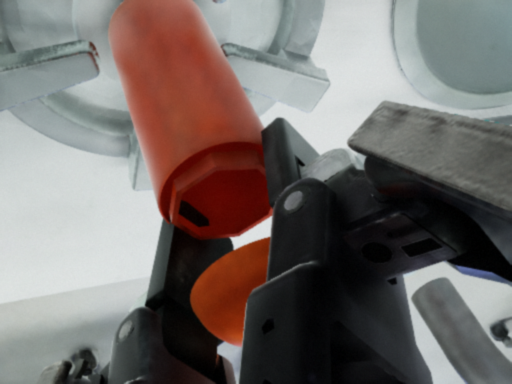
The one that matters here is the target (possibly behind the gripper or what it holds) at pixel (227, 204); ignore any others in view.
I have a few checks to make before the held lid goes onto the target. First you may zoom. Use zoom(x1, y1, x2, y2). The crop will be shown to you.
zoom(130, 120, 390, 380)
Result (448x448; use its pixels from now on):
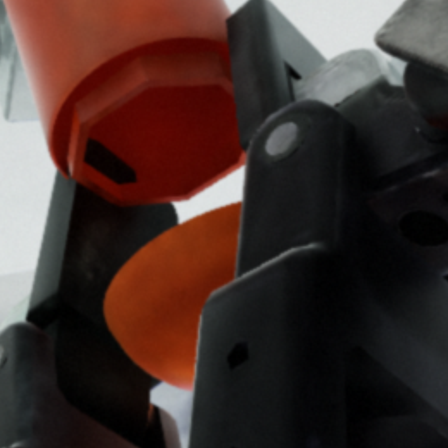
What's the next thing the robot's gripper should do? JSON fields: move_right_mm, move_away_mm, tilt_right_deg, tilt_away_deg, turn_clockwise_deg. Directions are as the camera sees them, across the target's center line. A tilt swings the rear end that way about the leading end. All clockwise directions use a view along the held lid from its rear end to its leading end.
{"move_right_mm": -2.7, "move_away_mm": -2.8, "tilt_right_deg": 0, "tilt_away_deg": -1, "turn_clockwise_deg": 0}
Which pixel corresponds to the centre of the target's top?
(168, 145)
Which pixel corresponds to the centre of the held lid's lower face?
(232, 274)
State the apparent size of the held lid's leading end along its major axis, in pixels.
265 px
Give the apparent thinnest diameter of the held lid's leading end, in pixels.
127 px
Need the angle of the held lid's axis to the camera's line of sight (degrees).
62°
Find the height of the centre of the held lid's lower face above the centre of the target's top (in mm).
22.3 mm
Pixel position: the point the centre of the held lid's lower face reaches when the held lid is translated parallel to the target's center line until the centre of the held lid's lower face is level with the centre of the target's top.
(189, 150)
